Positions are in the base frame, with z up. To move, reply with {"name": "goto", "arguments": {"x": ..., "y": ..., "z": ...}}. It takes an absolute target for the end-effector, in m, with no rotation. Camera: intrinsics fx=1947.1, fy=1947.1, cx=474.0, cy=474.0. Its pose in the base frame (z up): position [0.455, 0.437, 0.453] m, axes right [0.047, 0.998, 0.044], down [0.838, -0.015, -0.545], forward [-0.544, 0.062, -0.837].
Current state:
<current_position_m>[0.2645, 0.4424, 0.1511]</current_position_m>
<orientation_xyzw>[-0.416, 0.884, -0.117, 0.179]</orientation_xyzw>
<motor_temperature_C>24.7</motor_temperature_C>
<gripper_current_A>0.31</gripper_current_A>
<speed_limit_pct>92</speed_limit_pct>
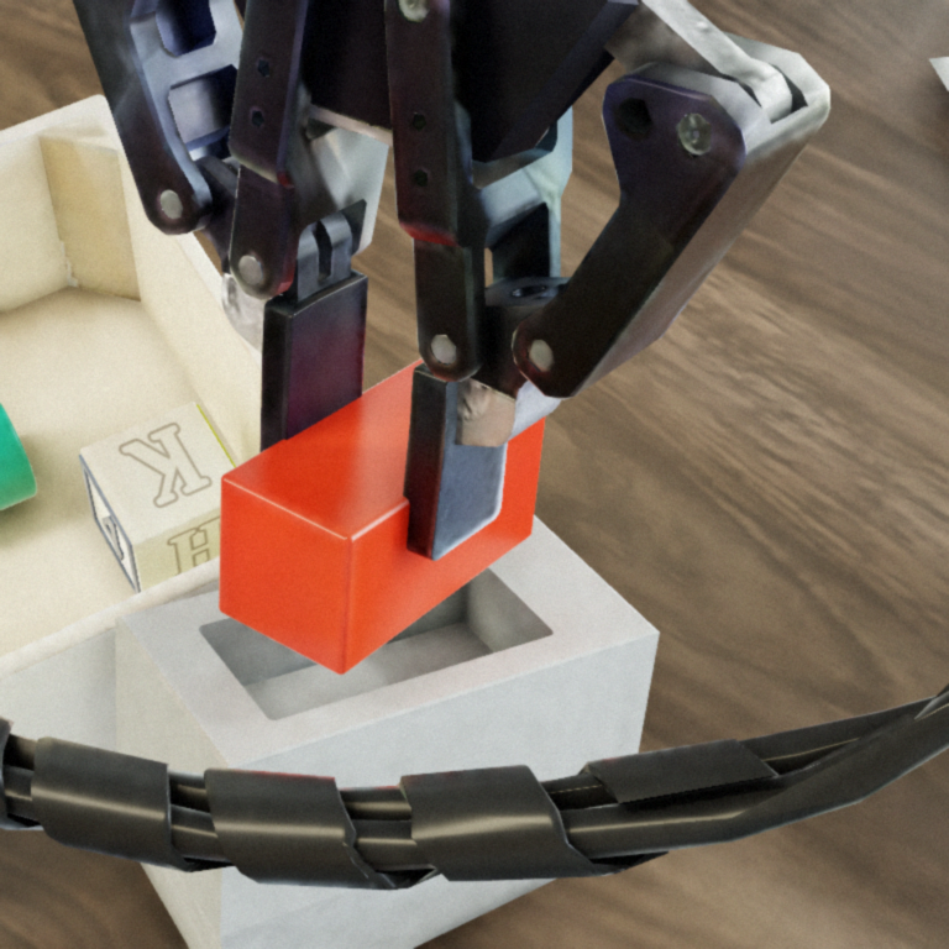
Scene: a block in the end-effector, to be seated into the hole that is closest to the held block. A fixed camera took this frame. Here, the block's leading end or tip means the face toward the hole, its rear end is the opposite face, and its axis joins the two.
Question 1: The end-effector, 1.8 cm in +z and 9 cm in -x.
{"name": "goto", "arguments": {"x": 0.1745, "y": 0.4424, "z": 0.1691}}

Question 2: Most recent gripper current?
0.31 A

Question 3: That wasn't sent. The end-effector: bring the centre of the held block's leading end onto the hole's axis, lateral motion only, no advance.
{"name": "goto", "arguments": {"x": 0.2677, "y": 0.4425, "z": 0.1525}}
